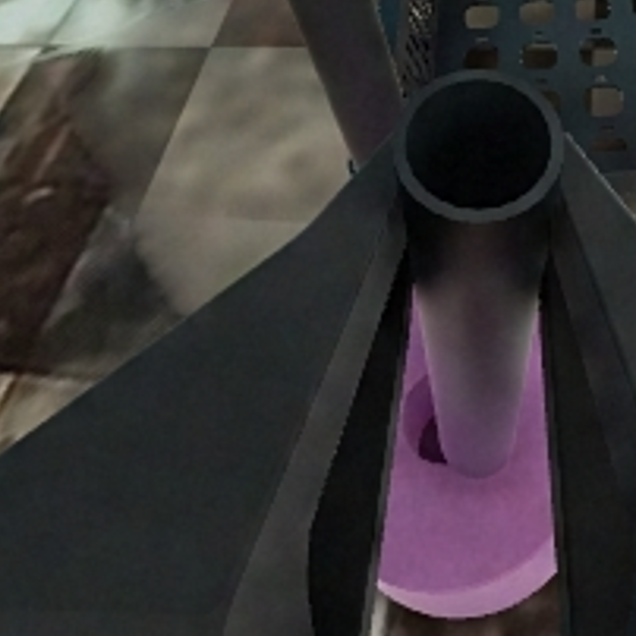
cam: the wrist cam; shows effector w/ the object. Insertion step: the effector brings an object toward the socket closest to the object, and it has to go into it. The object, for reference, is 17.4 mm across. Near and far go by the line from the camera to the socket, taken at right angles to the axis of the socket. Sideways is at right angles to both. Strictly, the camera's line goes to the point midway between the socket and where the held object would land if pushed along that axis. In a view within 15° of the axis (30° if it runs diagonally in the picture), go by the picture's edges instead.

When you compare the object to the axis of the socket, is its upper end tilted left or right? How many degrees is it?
4 deg right
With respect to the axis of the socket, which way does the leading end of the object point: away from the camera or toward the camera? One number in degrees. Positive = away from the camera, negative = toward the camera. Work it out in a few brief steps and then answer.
Leading end at (477, 436)
50 mm back along its center line: (477, 380)
If it were straight, that would be at (446, 351)
The difference has a component of 37.9 px toward the camera
At about 5.2 px/mm, that's 37.9 / 5.2 = 7.3 mm
Its upper end leans asin(7.3 / 50) = 8° that way, so its leading end points away from the camera
Answer: 8
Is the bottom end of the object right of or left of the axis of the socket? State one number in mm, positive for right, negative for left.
5.0
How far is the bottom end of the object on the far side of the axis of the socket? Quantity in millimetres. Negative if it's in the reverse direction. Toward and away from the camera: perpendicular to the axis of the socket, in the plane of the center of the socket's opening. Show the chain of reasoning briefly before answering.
Leading end at (477, 436), socket at (445, 414)
Gap along the axis ≈ 4.0 mm
Pushed straight in, it lands at (479, 442)
Its miss has a component of 39.9 px toward the camera
Scale that way ≈ 4.29 px/mm
Offset = 39.9 / 4.29 = 9.3 mm
Answer: -9.3
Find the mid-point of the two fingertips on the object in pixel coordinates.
(480, 164)
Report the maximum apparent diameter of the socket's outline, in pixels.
97
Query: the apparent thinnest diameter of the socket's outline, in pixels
88
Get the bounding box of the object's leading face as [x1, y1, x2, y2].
[440, 396, 515, 479]
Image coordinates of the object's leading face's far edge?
(462, 399)
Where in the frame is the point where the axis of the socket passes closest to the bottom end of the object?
(443, 409)
